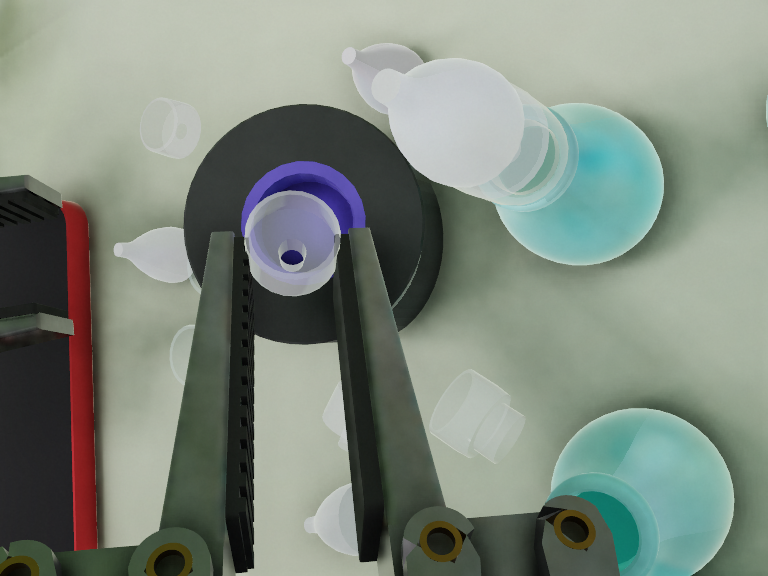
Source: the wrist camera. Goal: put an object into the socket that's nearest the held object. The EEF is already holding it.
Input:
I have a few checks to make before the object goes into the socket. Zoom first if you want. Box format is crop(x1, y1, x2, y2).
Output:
crop(170, 120, 470, 420)
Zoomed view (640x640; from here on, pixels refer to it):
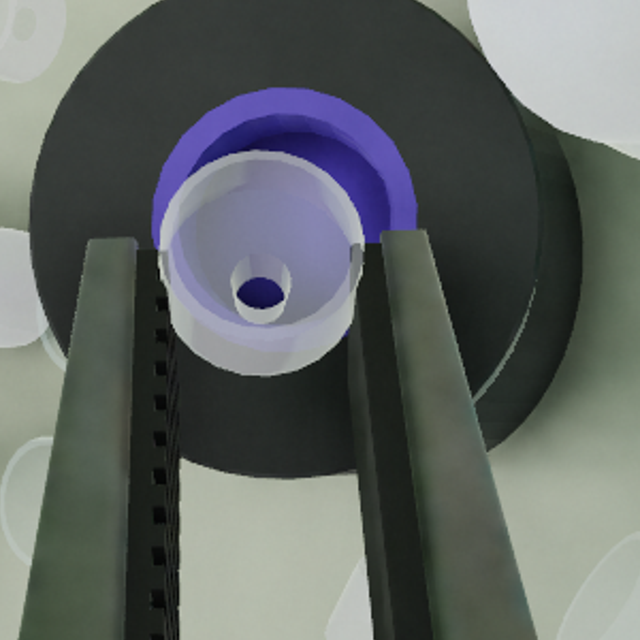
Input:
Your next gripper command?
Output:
Swing the object's rear end 9 degrees left and 13 degrees down in the image, pivoting on its leading end. Shift the object 10.8 mm up in the image. Then guide it straight in.
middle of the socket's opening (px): (284, 219)
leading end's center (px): (260, 300)
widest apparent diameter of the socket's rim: 215 px
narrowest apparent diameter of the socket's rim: 211 px
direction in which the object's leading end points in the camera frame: [-0.13, 0.29, 0.95]
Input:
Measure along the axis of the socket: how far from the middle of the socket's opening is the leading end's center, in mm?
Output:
Can't tell exactly from nearly end-on: about 9 to 27 mm. A look from the side would settle it.
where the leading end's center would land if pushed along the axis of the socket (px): (281, 313)
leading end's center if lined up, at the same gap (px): (263, 198)
